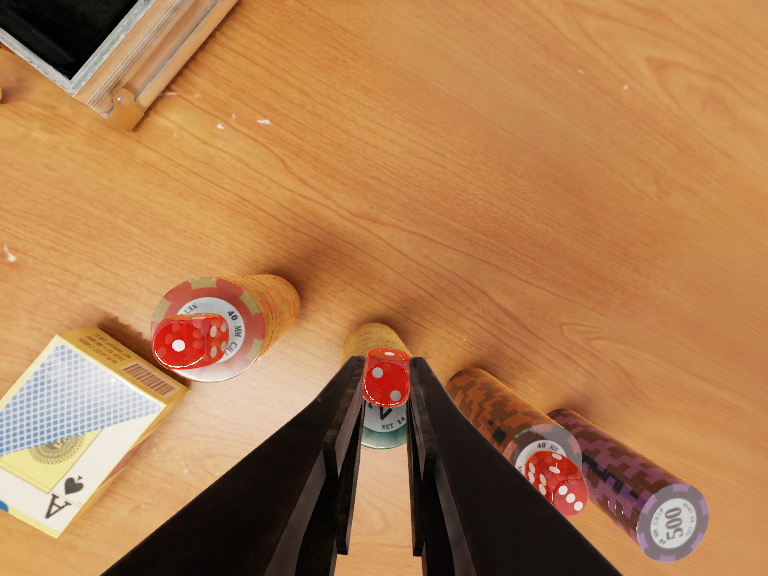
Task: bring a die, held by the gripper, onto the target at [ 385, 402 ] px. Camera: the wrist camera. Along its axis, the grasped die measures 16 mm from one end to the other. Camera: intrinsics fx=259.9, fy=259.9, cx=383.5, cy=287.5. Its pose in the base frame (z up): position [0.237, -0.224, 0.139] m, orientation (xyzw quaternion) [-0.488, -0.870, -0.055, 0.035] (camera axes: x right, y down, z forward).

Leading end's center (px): (386, 367)
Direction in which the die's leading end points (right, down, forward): [0.02, -0.04, 1.00]
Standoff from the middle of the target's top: 3 mm
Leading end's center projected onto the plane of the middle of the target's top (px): (386, 365)
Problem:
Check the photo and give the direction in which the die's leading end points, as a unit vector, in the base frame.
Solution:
[-0.05, 0.12, -0.99]
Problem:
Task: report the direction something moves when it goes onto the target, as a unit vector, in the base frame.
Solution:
[0.00, 0.00, -1.00]
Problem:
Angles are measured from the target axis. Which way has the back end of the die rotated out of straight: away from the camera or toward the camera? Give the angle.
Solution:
Toward the camera, 3°
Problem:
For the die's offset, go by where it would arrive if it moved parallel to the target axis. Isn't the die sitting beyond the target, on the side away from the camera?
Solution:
No
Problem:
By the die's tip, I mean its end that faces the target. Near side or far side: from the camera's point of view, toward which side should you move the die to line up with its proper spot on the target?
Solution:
Far side
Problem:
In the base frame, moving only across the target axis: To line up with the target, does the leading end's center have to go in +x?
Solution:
Yes
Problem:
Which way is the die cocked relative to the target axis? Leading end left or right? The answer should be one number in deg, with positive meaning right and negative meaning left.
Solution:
7
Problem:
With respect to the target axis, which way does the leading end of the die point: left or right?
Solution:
Right
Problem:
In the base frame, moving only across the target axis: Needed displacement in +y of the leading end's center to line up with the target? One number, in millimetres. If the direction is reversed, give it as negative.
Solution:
8
